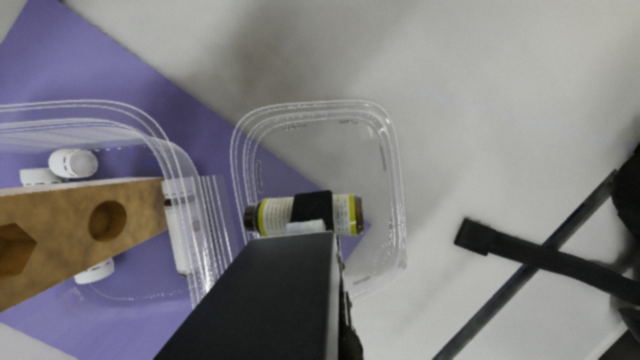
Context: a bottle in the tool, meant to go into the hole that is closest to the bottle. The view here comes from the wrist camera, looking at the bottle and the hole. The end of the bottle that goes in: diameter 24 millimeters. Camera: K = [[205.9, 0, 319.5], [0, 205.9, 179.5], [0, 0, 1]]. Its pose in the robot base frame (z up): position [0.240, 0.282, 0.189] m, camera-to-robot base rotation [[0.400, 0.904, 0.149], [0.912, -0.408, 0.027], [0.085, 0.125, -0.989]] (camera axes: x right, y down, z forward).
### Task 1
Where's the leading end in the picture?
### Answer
(251, 218)

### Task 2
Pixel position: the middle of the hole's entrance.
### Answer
(109, 220)

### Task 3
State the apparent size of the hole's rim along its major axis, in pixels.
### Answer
45

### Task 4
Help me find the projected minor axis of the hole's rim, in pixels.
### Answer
36

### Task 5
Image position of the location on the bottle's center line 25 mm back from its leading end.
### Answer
(288, 216)

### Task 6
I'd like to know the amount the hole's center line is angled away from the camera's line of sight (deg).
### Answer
50

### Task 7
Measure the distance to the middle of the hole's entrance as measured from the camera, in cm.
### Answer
18.0 cm

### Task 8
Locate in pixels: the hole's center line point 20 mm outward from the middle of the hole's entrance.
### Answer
(144, 220)

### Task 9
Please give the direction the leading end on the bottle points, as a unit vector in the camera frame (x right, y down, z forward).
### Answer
[-0.98, 0.07, 0.18]

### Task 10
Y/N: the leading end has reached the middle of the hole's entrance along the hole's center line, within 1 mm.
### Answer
No

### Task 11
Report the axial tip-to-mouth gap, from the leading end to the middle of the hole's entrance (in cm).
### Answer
8.41

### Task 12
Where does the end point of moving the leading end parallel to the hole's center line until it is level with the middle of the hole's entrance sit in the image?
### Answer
(109, 220)

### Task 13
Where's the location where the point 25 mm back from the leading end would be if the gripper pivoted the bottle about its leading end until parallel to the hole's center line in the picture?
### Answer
(290, 217)

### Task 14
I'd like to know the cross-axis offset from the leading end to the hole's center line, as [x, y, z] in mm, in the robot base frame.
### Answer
[0.4, -0.2, 0.0]

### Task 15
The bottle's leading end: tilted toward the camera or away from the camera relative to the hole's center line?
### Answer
Away

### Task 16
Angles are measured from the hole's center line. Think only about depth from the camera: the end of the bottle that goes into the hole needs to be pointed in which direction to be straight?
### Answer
Toward the camera

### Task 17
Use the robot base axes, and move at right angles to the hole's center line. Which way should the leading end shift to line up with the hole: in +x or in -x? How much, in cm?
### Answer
0.04 cm +x

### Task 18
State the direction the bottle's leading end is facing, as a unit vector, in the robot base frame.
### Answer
[-0.31, -0.92, -0.25]

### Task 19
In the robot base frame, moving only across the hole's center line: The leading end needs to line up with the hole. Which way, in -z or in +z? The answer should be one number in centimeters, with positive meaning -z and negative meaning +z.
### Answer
0.00

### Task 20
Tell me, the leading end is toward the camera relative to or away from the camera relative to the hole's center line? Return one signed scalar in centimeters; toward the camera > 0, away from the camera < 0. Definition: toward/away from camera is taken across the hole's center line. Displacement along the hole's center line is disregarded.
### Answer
0.01

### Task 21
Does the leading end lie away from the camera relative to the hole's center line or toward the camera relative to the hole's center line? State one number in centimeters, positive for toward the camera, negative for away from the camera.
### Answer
0.01

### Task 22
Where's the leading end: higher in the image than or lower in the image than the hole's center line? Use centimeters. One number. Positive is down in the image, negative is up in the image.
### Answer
-0.04

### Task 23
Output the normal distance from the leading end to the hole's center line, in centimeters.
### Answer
0.04
